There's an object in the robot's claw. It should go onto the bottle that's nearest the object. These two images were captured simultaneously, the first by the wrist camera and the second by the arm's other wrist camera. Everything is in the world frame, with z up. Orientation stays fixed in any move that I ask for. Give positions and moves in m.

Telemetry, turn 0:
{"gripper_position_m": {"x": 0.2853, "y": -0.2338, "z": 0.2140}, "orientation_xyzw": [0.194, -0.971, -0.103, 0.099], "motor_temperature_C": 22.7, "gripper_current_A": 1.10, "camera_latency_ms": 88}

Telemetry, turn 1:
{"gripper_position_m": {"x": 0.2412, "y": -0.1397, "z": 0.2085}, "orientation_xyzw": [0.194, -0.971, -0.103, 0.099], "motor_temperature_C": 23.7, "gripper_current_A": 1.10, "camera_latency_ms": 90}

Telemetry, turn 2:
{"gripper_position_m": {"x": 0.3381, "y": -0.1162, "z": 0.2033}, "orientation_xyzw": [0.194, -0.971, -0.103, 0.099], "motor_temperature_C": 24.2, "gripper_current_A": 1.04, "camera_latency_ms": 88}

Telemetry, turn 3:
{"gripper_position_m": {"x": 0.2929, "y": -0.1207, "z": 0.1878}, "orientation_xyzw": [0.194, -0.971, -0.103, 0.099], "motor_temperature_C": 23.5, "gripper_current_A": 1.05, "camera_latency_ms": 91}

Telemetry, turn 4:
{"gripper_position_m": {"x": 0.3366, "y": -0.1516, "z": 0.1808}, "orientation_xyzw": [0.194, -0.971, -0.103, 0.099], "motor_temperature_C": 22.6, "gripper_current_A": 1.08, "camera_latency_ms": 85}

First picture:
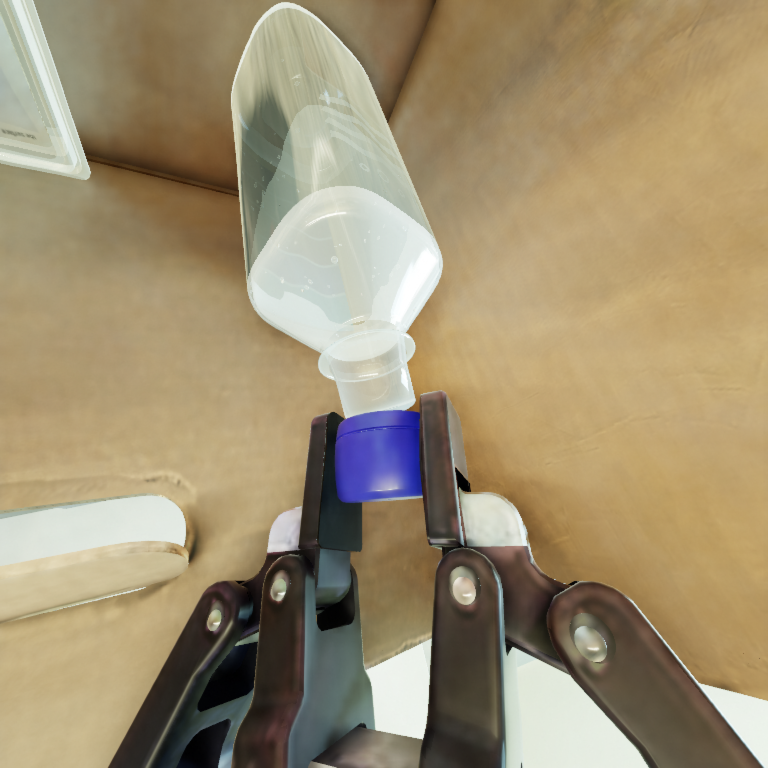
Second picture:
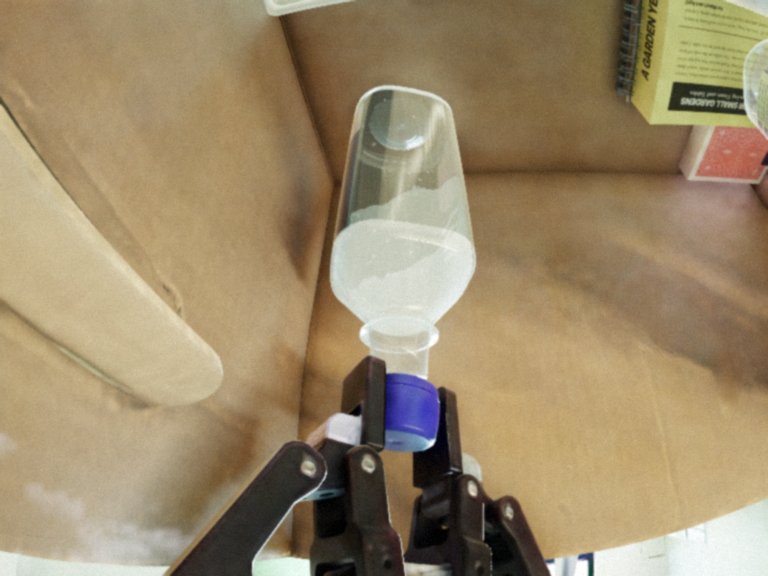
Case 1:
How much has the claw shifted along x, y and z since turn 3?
{"x": 0.0437, "y": -0.0309, "z": -0.0070}
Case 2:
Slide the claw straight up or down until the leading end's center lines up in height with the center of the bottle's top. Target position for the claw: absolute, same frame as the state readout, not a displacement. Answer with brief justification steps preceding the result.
Now at {"x": 0.3366, "y": -0.1516, "z": 0.1808}
Move by {"x": 0.0000, "y": 0.0000, "z": -0.0052}
x: 0.3366 + 0.0000 = 0.3366
y: -0.1516 + 0.0000 = -0.1516
z: 0.1808 - 0.0052 = 0.1756
Answer: {"x": 0.3366, "y": -0.1516, "z": 0.1756}
